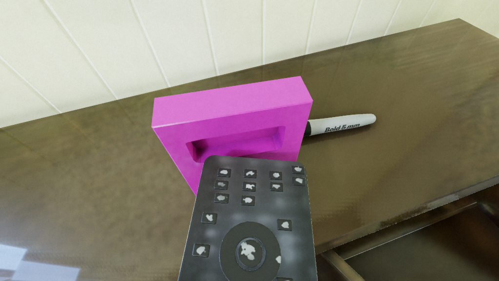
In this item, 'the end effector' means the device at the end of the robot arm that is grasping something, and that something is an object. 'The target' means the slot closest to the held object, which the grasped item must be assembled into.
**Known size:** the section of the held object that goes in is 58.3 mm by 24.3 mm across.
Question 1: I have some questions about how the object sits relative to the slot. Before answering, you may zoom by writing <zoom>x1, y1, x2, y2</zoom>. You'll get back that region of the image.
<zoom>130, 61, 350, 281</zoom>
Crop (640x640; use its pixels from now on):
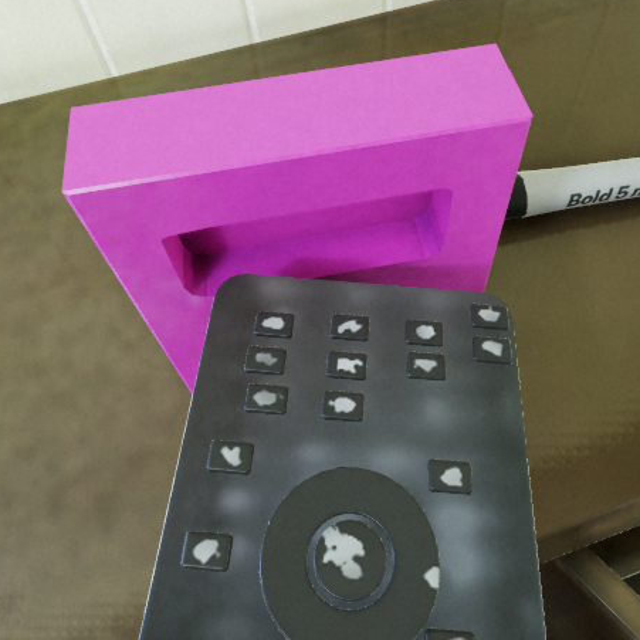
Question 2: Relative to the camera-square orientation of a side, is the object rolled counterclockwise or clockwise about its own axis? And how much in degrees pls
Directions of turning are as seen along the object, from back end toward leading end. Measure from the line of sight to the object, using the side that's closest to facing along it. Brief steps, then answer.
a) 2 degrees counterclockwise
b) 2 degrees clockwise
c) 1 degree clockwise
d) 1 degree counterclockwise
Across its leading end, its midline runs from [234, 297] to [489, 318]
Square to the camera, that would run from [235, 300] to [490, 315]
So it's rolled about 2° clockwise
Answer: b
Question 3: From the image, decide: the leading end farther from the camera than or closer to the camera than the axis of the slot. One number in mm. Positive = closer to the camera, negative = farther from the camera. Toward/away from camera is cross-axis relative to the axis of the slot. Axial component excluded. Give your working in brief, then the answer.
Leading end at [361, 308], slot at [314, 246]
Gap along the axis ≈ 12.9 mm
Pushed straight in, it lands at [350, 258]
Its miss has a component of 18.7 px farther from the camera
Scale that way ≈ 2.55 px/mm
Offset = 18.7 / 2.55 = 7.3 mm
Answer: -7.3
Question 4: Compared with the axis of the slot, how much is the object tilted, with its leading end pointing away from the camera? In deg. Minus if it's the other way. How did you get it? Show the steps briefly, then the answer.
If it were straight, the object would be seen about 62° from end-on
It's seen about 61° from end-on
Its back end leans 62 - 61 = 1° closer to the camera, so its leading end points farther from the camera
Answer: 1
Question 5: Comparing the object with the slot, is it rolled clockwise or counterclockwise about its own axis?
clockwise
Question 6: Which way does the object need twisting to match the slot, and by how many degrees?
Counterclockwise, 5°
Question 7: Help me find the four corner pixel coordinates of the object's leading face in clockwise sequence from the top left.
[228, 269], [501, 291], [477, 341], [239, 322]
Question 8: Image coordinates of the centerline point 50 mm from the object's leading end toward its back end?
[346, 574]
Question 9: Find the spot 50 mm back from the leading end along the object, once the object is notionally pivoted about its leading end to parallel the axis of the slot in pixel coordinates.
[420, 569]
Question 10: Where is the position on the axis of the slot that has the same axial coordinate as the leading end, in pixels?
[323, 298]
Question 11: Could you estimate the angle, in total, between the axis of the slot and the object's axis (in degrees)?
14 degrees
